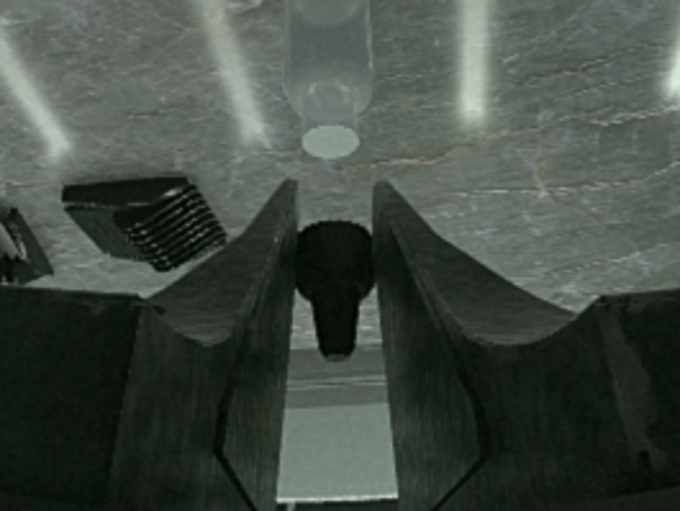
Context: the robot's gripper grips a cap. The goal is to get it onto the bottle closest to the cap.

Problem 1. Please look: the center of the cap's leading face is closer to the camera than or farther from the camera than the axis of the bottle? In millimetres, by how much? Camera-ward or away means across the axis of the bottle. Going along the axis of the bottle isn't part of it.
Farther, 7.4 mm

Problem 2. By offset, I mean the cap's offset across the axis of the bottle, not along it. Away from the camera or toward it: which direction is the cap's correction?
Toward the camera.

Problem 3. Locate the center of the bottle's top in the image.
(330, 142)

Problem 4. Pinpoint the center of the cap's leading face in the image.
(333, 238)

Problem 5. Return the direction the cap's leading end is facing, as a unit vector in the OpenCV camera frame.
[-0.02, -0.75, 0.66]

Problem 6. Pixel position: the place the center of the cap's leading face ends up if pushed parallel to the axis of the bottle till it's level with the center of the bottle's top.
(332, 162)

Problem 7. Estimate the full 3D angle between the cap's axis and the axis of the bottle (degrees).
0 deg
